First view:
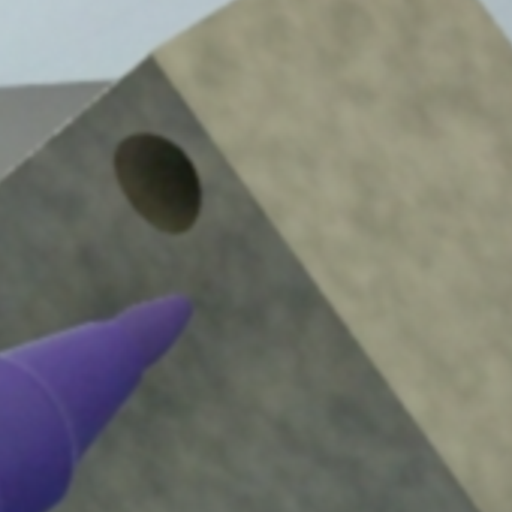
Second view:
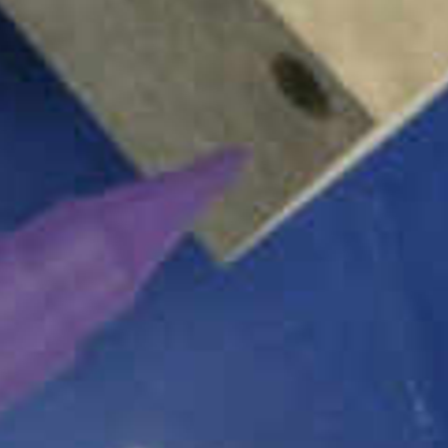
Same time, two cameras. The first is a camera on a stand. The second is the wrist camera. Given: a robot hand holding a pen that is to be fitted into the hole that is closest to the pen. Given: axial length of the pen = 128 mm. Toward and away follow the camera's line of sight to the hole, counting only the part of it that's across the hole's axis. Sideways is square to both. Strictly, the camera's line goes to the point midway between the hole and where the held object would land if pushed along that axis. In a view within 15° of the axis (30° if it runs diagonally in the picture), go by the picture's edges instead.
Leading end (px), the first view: (188, 302)
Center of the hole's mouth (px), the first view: (158, 182)
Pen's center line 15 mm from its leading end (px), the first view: (52, 397)
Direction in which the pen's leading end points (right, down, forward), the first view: [0.73, -0.44, 0.52]
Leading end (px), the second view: (246, 150)
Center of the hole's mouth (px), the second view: (300, 87)
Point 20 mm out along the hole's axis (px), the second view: (149, 204)
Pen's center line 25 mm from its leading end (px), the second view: (54, 278)
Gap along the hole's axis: 5.5 mm
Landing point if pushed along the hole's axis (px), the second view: (285, 120)
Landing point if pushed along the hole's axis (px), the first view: (233, 270)
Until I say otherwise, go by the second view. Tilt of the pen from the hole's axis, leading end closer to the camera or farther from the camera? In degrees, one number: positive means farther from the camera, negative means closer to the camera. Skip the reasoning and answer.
0
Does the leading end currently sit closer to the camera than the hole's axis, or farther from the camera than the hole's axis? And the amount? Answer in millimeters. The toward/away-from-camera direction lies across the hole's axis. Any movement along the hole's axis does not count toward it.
Farther, 8.8 mm
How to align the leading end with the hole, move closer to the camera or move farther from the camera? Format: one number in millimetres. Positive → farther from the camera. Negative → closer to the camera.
-8.8
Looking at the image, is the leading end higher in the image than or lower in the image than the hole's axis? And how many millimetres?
Lower, 1.7 mm
